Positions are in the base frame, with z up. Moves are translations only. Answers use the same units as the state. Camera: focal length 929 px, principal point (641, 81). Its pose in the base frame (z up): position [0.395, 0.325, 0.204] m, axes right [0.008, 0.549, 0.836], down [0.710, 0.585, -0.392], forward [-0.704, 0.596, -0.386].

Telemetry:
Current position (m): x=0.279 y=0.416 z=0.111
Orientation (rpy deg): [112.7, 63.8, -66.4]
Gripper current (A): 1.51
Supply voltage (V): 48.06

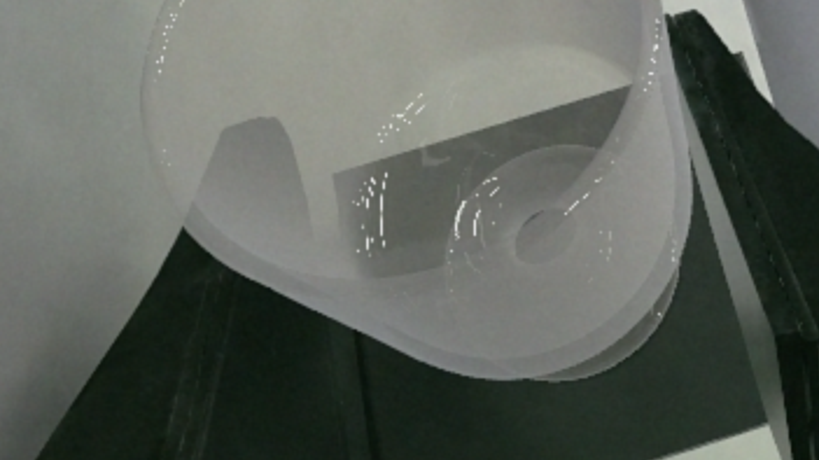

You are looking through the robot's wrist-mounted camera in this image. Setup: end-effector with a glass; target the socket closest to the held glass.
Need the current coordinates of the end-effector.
x=0.279 y=0.416 z=0.111

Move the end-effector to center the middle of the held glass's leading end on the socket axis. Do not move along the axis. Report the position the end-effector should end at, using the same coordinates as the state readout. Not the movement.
x=0.276 y=0.414 z=0.110
